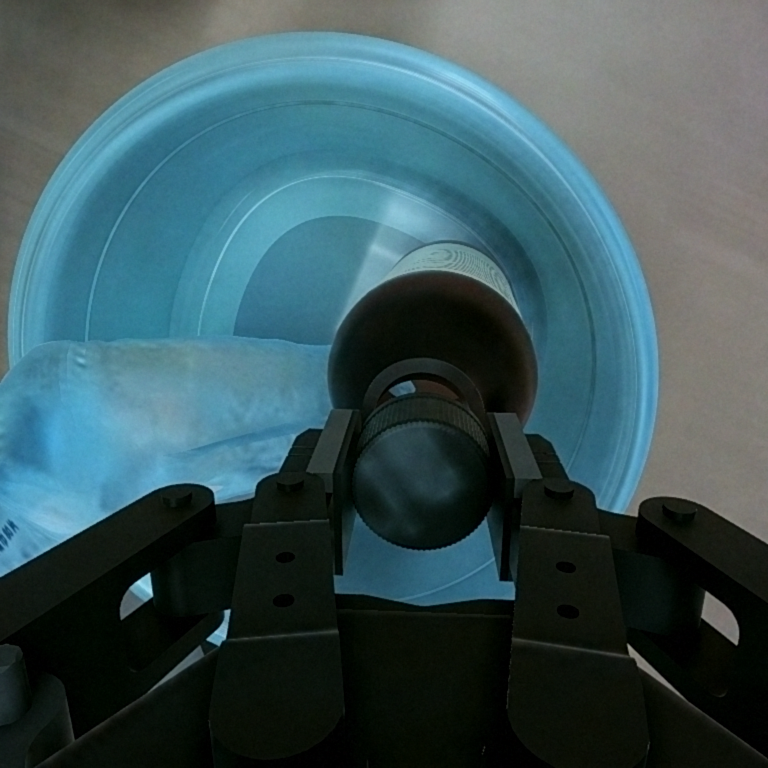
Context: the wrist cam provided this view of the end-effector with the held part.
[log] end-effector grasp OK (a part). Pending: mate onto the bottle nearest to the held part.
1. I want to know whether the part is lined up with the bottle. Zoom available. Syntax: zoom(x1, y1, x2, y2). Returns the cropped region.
zoom(280, 310, 510, 540)
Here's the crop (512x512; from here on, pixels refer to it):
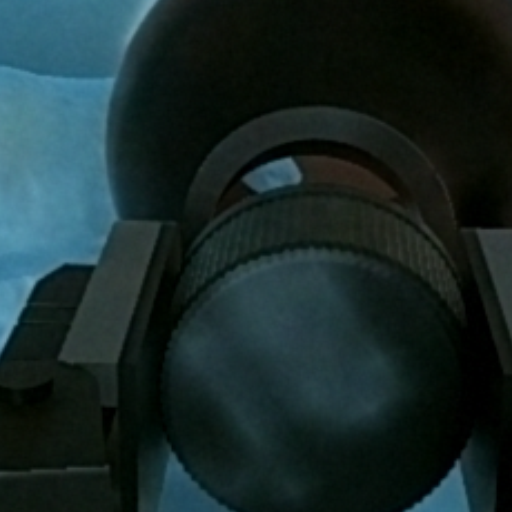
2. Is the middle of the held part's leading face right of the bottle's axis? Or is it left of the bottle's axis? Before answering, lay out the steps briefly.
Leading end at (316, 323), bottle at (316, 241)
Gap along the axis ≈ 20.7 mm
Pushed straight on, it lands at (330, 254)
Its miss has a component of 16.5 px right
Scale that way ≈ 8.62 px/mm
Offset = 16.5 / 8.62 = 1.9 mm
So: right
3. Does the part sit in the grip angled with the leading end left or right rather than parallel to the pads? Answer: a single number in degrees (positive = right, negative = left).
0
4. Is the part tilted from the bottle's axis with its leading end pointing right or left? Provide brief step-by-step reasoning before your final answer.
Leading end at (316, 323)
10 mm back along its center line: (316, 364)
If it were straight, that would be at (308, 364)
The difference has a component of 7.5 px right
At about 10.38 px/mm, that's 7.5 / 10.38 = 0.7 mm
Its tail end leans asin(0.7 / 10) = 4° that way, so its leading end points left
So: left
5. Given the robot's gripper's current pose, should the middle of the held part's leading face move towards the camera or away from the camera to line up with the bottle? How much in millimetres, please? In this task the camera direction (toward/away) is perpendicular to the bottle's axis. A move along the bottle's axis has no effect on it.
1.2 mm towards
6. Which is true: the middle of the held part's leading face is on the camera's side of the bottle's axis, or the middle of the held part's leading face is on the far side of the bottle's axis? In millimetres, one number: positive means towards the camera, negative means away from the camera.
-1.2
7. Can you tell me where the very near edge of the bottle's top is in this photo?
(344, 110)
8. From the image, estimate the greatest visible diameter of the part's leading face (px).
299
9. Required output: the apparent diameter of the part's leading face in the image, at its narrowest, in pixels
275
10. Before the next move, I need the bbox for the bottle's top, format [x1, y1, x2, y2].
[181, 109, 456, 367]
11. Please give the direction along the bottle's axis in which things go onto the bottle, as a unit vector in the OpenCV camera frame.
[0.13, -0.29, 0.95]
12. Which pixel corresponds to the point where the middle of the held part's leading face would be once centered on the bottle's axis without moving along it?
(300, 309)
